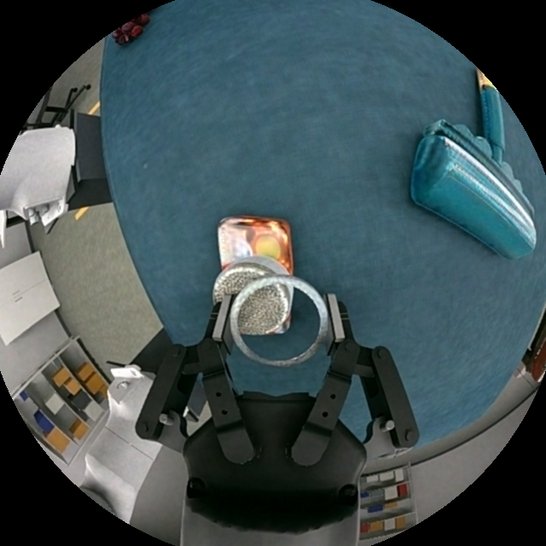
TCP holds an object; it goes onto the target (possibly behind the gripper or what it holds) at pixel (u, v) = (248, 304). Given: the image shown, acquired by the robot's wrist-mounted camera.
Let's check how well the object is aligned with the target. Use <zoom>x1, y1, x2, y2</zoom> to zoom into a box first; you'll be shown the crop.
<zoom>90, 190, 360, 460</zoom>
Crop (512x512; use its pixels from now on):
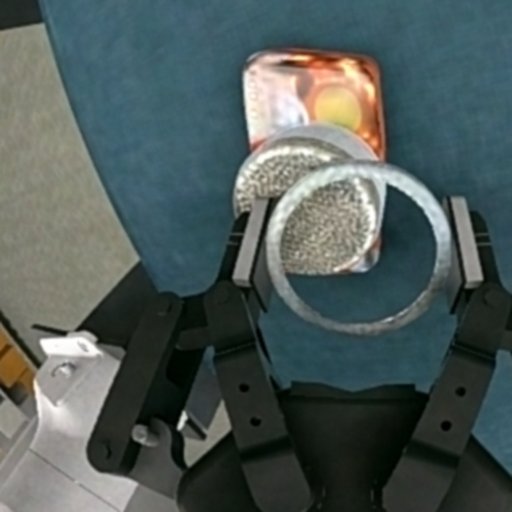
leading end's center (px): (358, 248)
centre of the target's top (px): (301, 217)
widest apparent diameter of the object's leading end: 177 px
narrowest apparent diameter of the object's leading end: 166 px
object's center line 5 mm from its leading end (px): (358, 253)
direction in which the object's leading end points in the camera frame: [0.06, -0.11, 0.99]
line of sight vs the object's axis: 20°
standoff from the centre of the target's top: 9.5 mm
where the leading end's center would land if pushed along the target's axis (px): (362, 233)

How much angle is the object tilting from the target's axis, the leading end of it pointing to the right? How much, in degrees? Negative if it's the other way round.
0

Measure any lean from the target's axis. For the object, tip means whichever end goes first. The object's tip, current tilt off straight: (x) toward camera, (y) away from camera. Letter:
y

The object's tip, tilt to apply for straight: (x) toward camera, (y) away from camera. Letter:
x
